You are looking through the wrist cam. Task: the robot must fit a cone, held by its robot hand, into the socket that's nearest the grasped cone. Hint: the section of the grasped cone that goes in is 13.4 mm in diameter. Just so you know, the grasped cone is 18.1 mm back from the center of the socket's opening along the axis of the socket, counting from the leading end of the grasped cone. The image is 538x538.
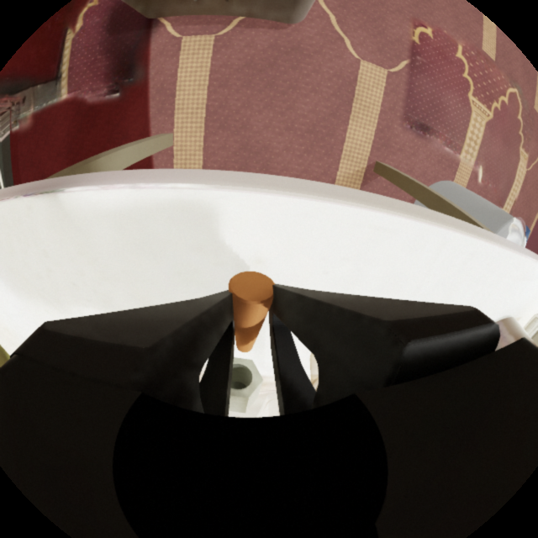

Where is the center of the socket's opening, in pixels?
[237, 376]
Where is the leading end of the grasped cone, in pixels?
[244, 347]
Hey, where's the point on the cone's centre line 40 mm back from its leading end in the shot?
[252, 285]
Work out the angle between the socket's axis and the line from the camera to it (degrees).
26°
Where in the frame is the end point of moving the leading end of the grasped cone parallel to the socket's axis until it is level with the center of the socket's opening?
[242, 364]
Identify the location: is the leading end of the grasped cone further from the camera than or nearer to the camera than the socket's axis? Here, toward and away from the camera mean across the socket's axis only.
Further
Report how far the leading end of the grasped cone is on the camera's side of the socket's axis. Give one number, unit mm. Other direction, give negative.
-7.3
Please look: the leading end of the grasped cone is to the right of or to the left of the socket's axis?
Right
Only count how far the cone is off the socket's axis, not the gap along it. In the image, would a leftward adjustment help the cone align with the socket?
Yes
